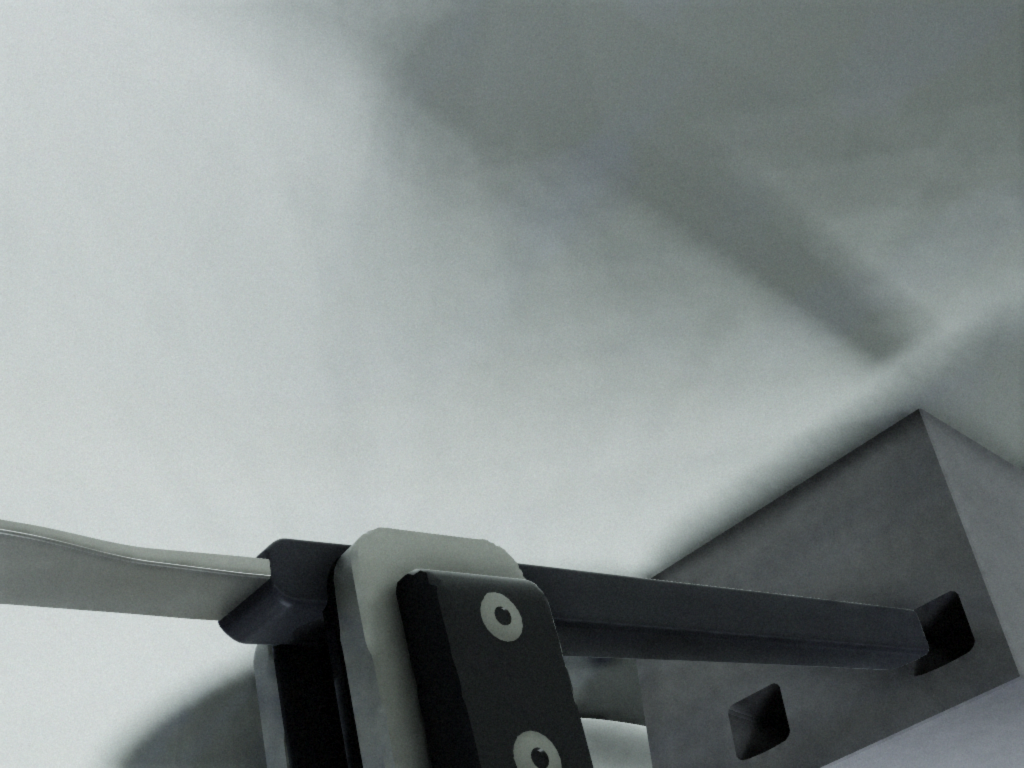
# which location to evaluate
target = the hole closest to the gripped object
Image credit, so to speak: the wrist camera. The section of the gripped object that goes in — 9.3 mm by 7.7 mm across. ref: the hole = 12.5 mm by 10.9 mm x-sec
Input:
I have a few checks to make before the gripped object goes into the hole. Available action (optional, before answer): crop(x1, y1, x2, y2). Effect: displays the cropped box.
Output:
crop(710, 458, 1020, 768)
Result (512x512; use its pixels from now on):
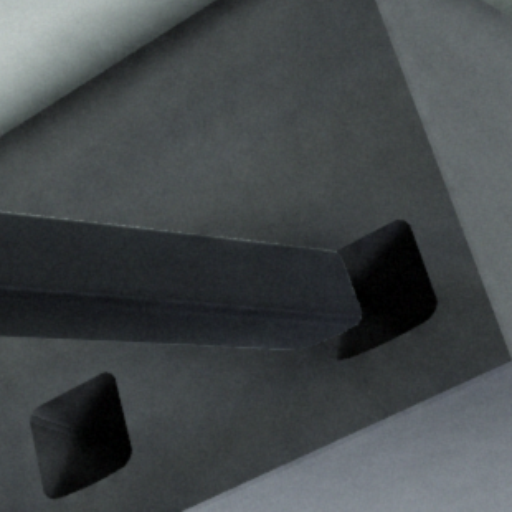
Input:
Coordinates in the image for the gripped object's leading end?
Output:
(318,301)
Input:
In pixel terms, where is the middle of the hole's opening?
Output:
(369,291)
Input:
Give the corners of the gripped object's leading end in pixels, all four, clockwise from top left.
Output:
(269,280), (341,246), (370,323), (296,355)
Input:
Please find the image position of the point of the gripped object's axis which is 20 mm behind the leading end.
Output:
(189,291)
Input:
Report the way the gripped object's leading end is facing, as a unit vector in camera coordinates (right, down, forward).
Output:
[0.78, 0.18, 0.60]
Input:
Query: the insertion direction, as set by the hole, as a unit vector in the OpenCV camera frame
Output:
[0.77, 0.37, 0.52]
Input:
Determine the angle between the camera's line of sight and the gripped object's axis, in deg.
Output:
33
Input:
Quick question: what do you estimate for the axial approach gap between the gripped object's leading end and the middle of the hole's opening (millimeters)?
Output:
6.3
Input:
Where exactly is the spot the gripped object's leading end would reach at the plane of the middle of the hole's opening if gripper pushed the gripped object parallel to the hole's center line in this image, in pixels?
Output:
(356,318)
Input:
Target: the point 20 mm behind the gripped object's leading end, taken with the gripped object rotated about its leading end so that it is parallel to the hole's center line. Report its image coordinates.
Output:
(186,244)
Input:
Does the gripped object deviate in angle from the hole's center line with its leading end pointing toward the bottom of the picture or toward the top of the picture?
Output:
up
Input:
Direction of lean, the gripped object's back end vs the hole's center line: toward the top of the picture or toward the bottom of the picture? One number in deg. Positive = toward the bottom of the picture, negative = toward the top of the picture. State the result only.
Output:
+11
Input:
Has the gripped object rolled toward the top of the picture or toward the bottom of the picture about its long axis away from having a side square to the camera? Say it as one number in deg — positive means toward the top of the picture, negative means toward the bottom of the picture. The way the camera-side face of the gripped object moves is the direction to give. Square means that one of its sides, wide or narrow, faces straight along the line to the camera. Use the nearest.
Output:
+25
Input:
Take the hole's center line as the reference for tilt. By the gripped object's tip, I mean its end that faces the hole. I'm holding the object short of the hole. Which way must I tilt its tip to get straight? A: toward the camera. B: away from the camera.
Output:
A
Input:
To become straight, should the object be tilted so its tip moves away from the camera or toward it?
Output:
It should be tilted so its tip moves toward the camera.
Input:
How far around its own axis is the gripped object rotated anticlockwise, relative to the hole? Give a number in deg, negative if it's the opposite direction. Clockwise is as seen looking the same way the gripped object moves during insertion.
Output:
-4
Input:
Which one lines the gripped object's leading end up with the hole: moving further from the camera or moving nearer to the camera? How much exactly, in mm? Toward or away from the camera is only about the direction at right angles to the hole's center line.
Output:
0.2 mm nearer
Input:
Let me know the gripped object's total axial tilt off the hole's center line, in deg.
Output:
12
